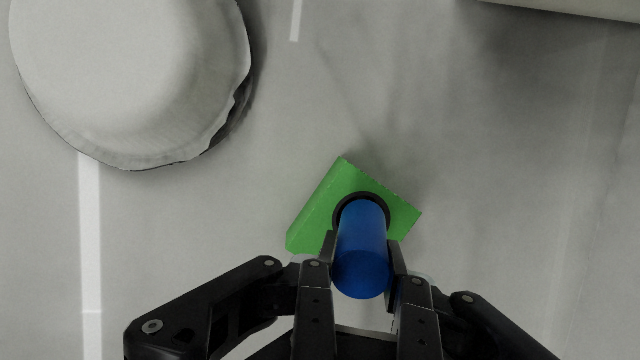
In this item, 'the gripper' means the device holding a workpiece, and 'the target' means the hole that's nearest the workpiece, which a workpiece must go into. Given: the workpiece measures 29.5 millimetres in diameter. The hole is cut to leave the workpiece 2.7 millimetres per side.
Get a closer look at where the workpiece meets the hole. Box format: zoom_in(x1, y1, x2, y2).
zoom_in(310, 170, 460, 320)
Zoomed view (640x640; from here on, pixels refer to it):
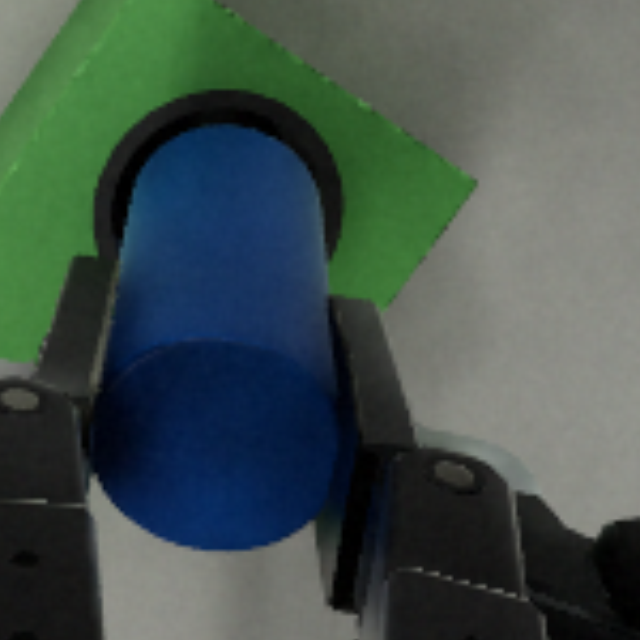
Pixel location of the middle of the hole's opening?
x=219, y=213
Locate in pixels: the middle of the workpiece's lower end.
x=225, y=209
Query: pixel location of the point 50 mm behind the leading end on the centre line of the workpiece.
x=215, y=394
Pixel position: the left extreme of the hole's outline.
x=111, y=216
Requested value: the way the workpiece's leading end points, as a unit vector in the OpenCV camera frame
[0.15, -0.33, 0.93]
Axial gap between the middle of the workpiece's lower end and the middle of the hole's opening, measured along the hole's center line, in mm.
4.3 mm
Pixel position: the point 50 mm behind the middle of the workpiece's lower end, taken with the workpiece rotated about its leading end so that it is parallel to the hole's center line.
x=318, y=334
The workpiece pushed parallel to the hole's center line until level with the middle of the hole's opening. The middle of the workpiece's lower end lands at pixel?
x=219, y=201
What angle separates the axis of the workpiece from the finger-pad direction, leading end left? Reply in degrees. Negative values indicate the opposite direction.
-1
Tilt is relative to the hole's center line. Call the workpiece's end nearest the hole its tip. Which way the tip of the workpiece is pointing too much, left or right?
It points too much to the right.
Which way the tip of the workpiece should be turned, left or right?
It should be turned to the left.
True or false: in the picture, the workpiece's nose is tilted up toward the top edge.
True
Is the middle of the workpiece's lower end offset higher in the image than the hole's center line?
yes
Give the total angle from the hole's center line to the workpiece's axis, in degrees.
17°
